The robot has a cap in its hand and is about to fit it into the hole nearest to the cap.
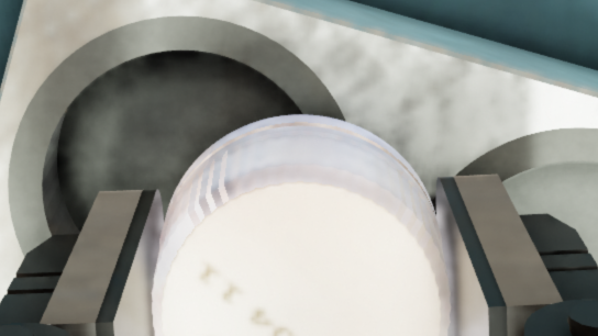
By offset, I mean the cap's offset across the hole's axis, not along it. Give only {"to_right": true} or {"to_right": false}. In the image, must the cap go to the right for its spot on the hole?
{"to_right": false}
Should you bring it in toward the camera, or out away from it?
In toward the camera
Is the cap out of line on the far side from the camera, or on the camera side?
On the far side from the camera, 5.7 mm.
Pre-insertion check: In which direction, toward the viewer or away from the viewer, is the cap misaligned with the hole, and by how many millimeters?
Away from the viewer, 5.7 mm
